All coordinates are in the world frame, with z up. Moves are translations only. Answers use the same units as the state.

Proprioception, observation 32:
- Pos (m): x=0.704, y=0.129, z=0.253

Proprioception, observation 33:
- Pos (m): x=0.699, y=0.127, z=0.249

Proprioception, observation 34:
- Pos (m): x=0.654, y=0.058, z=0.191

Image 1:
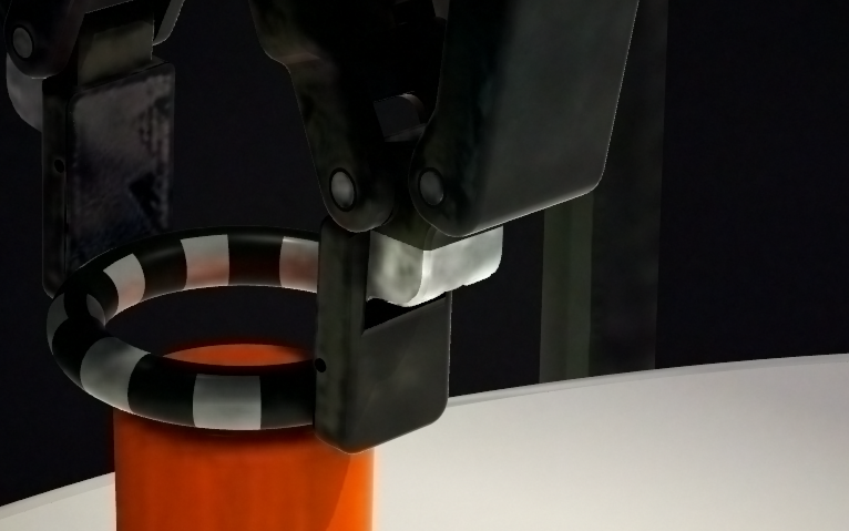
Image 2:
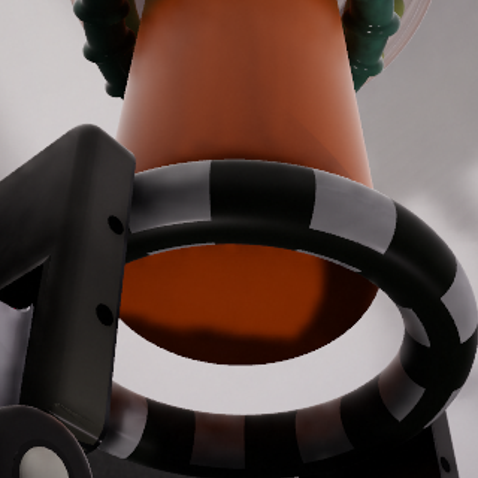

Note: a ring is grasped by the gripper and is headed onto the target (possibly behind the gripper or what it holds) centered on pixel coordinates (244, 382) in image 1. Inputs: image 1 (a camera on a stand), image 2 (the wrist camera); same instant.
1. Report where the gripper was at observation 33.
x=0.699, y=0.127, z=0.249
